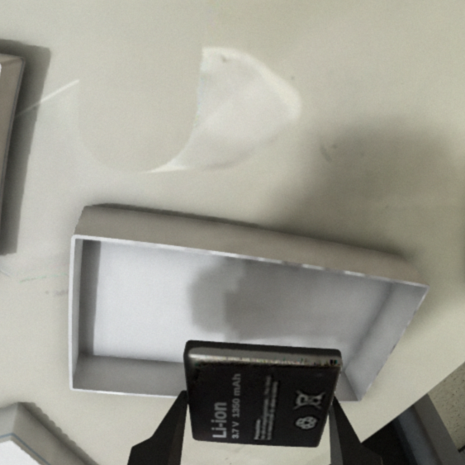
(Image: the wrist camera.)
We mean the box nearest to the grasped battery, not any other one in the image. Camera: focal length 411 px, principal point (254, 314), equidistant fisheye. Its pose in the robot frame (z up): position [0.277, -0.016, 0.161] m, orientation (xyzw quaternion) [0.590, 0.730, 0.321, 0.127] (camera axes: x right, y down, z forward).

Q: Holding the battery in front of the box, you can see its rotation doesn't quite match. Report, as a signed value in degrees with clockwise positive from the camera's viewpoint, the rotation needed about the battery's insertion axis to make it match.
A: +13.1 degrees

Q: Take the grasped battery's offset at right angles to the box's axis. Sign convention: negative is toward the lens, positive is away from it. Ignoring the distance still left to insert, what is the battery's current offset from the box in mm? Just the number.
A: -6.0

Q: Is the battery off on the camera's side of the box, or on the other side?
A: the camera's side

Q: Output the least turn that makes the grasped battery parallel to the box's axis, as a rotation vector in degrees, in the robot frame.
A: [-13, -4, 0]

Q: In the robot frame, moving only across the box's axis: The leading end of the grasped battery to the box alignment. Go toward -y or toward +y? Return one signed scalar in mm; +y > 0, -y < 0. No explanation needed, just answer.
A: 4.5

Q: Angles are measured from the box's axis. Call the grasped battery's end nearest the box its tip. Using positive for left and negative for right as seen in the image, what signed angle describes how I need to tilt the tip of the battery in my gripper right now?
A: 13.3°

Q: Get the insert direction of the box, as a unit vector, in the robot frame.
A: [0.00, 0.00, -1.00]
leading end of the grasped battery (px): (259, 392)
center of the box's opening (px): (250, 339)
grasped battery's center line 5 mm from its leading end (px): (259, 403)
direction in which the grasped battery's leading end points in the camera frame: [0.04, -0.64, 0.77]
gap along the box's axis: 35.7 mm
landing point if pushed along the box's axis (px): (243, 331)
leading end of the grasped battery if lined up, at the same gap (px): (267, 400)
